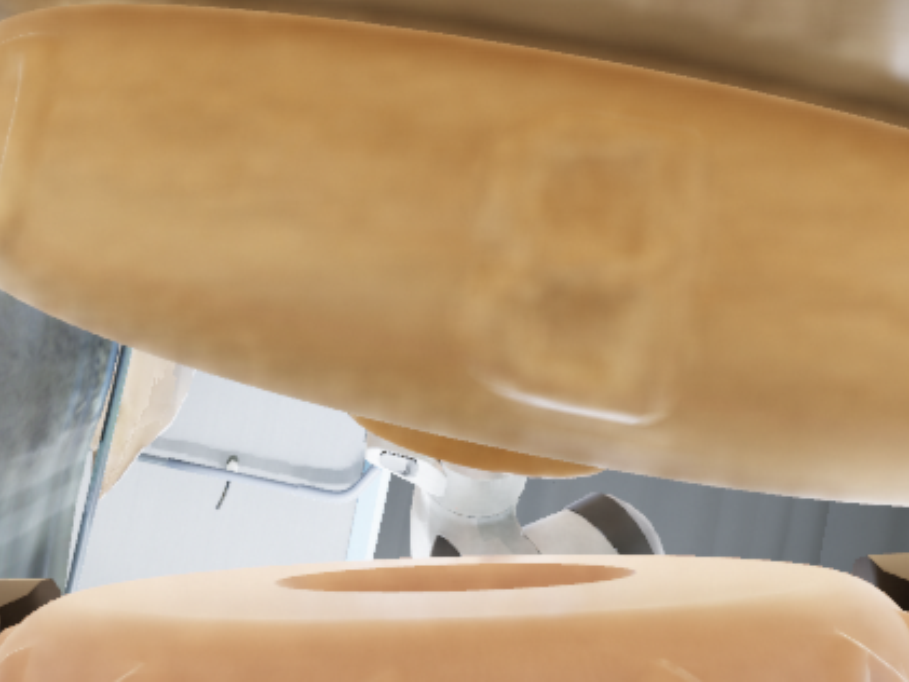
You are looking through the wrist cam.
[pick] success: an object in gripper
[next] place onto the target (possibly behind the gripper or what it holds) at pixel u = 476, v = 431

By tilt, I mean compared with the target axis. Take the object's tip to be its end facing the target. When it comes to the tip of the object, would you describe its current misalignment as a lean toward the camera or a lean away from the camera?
Away
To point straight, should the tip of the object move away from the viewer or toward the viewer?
toward
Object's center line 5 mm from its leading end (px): [456, 638]
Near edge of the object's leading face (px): [395, 626]
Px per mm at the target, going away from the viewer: 2.8
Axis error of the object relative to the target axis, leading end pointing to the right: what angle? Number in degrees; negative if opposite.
-13
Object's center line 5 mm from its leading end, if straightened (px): [444, 631]
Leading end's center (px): [455, 575]
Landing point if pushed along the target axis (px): [481, 431]
